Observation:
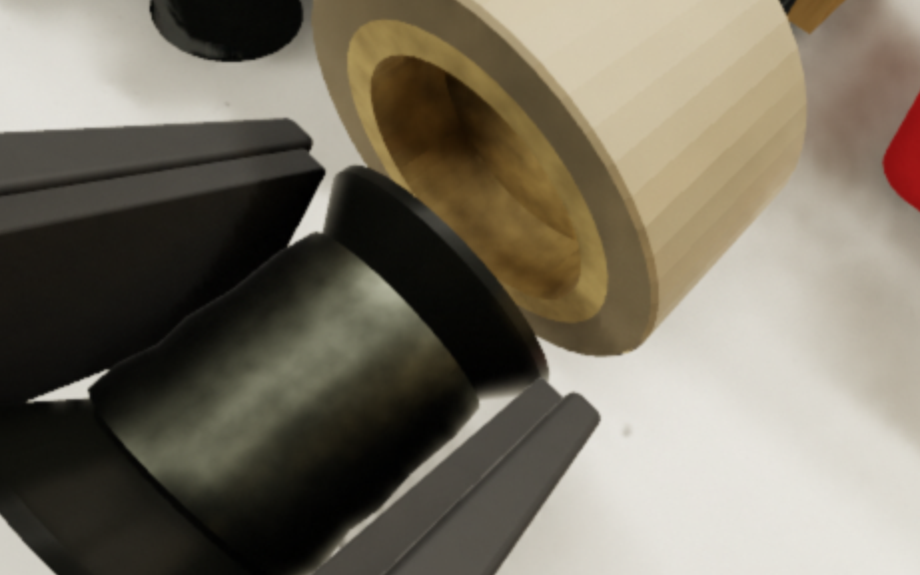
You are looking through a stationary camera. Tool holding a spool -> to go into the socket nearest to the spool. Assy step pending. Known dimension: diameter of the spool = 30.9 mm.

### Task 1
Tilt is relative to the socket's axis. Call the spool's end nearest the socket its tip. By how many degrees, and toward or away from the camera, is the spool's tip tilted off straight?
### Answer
2.8 degrees, toward the camera.
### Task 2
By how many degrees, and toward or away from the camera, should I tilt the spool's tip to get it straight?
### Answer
2.8 degrees, away from the camera.
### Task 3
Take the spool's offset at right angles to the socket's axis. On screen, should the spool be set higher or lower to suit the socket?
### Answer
higher
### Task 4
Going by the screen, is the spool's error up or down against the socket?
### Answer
The error is down on the screen.
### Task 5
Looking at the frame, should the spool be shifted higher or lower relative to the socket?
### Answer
Higher
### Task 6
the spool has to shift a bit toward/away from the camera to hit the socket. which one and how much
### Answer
toward, 2 mm
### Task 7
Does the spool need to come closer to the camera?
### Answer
Yes.
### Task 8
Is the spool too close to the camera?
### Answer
No.
